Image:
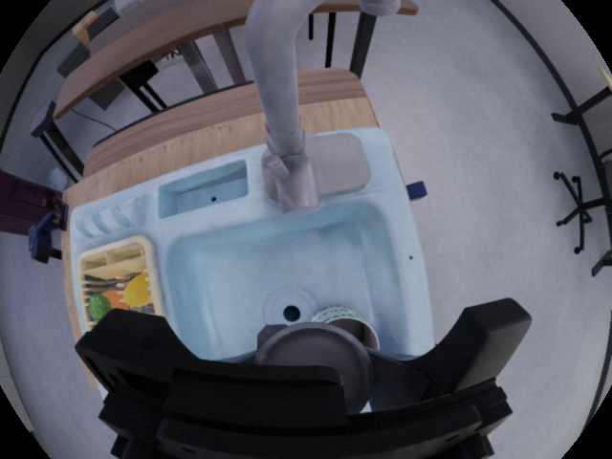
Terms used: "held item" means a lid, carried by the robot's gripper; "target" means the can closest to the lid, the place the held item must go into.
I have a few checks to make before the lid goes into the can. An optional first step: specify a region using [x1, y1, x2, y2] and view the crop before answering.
[170, 199, 430, 459]
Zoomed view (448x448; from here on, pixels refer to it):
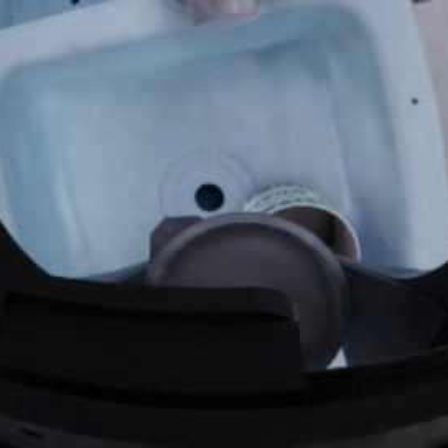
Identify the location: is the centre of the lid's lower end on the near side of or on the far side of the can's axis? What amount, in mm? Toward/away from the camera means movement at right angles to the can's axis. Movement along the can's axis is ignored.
16.2 mm to the near side
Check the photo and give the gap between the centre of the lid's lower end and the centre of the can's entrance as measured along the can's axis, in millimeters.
65.4
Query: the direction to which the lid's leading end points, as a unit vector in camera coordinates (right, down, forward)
[0.02, 0.35, 0.94]
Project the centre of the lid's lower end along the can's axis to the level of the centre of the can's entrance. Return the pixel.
(242, 243)
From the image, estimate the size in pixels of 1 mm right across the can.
2.1
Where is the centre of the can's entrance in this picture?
(298, 262)
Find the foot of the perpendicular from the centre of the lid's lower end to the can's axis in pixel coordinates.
(324, 329)
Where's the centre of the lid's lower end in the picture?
(244, 307)
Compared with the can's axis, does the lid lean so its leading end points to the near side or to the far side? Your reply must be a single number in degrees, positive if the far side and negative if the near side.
13
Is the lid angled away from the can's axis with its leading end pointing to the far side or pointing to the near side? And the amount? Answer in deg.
13° to the far side
